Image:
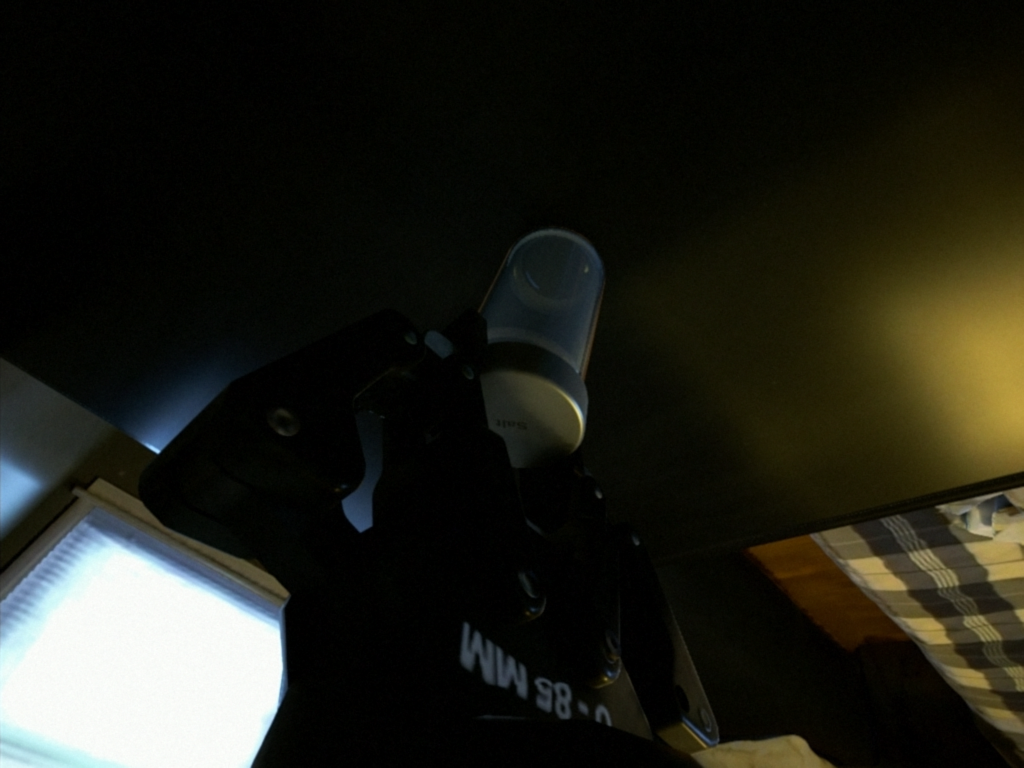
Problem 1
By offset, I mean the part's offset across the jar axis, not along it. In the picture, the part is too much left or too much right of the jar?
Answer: Too much right

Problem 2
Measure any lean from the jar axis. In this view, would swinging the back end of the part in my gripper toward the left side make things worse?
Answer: No

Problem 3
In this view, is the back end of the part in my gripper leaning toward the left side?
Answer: No

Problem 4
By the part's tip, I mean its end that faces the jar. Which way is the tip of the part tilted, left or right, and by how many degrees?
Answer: Left, 3.2 degrees
